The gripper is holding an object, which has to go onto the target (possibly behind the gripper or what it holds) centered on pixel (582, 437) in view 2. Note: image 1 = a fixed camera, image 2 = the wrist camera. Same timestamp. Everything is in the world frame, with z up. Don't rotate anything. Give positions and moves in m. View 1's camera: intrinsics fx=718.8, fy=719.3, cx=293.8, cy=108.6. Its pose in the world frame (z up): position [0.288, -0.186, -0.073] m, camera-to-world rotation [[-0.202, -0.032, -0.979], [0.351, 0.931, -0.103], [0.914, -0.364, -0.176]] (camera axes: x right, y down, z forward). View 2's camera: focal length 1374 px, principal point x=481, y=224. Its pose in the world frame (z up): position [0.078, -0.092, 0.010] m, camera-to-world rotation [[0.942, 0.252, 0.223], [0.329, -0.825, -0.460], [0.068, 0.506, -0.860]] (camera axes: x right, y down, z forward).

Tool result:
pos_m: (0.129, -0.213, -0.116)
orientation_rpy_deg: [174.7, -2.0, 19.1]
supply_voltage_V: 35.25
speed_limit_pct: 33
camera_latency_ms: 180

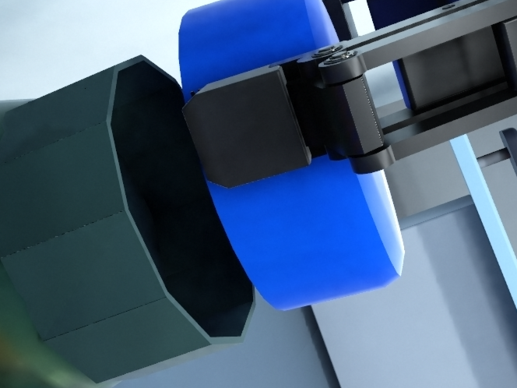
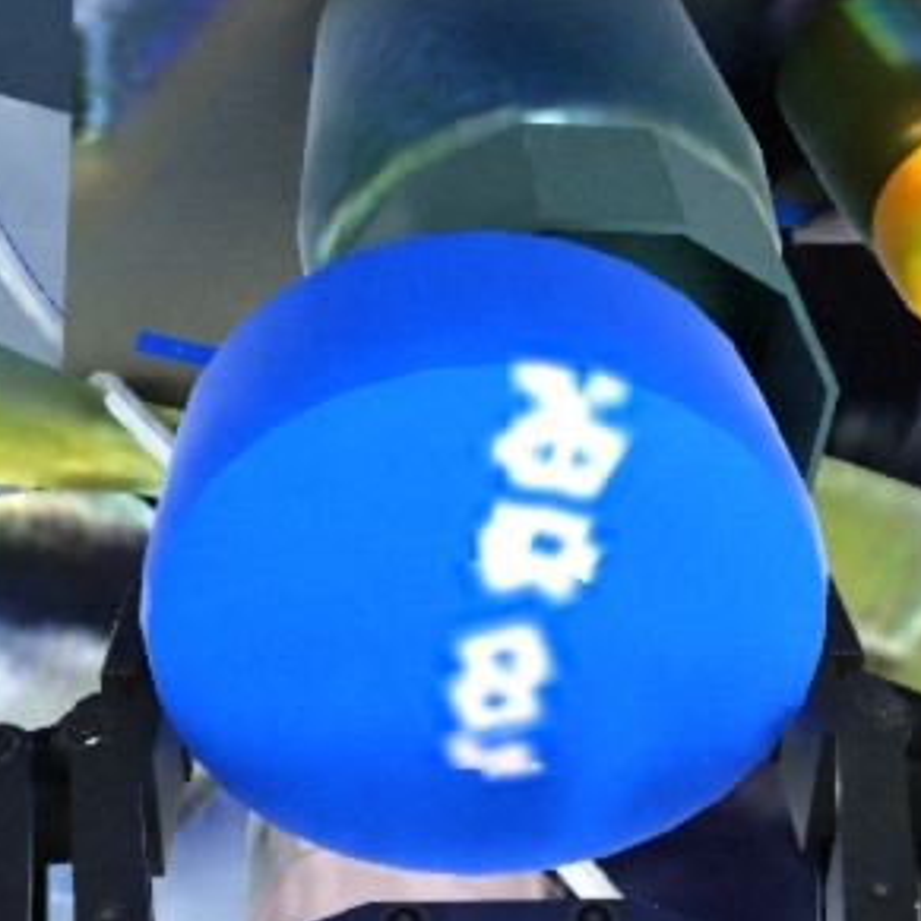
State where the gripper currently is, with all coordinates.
(0.129, -0.213, -0.116)
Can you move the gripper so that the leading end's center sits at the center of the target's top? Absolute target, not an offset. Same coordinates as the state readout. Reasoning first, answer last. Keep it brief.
Now at (0.129, -0.213, -0.116)
Move by (0.014, 0.005, -0.010)
x: 0.129 + 0.014 = 0.143
y: -0.213 + 0.005 = -0.208
z: -0.116 - 0.010 = -0.126
=> (0.143, -0.208, -0.126)
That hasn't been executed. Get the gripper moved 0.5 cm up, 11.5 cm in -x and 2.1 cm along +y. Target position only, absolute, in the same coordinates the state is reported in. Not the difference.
(0.014, -0.192, -0.111)
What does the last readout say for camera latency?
180 ms
